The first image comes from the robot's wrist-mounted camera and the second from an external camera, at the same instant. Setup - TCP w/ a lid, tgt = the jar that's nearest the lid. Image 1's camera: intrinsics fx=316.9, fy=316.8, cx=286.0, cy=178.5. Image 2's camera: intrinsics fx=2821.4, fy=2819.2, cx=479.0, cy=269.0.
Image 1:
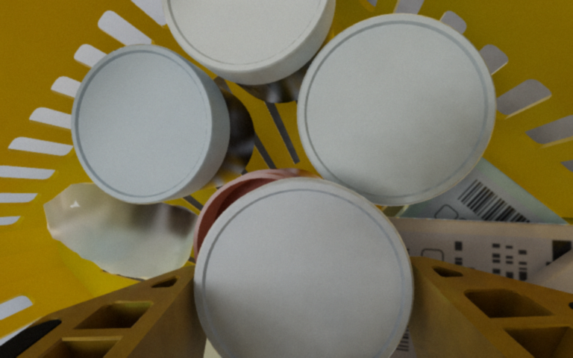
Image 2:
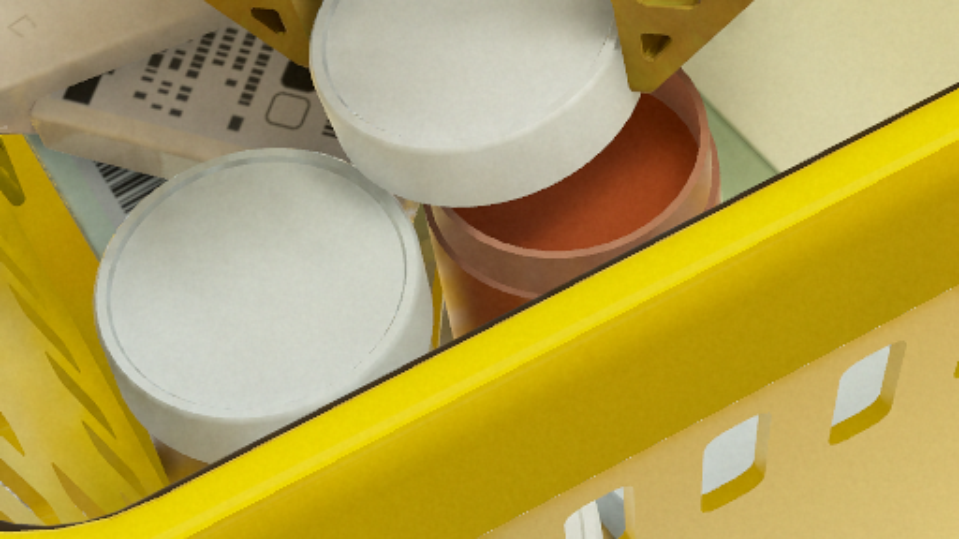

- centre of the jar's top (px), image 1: (262, 248)
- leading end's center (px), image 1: (302, 270)
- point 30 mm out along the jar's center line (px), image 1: (229, 282)
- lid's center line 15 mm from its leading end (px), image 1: (302, 290)
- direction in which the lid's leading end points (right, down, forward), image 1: [0.05, -0.04, 1.00]
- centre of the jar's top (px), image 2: (564, 138)
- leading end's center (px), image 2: (489, 77)
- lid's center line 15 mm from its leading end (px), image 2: (467, 19)
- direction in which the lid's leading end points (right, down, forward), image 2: [0.24, 0.58, 0.78]
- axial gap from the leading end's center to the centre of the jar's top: 8 mm
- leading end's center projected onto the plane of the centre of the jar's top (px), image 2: (494, 105)
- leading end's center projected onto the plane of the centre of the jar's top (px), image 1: (305, 262)

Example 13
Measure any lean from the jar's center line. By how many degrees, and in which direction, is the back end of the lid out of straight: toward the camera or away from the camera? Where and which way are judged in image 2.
3°, away from the camera

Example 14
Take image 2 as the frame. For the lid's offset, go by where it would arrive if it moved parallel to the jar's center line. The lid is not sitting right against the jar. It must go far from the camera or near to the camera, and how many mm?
Near to the camera, by 9 mm.

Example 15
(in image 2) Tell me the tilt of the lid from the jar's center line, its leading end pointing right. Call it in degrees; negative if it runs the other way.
7

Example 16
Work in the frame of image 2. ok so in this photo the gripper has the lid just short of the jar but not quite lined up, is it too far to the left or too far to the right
too far to the left
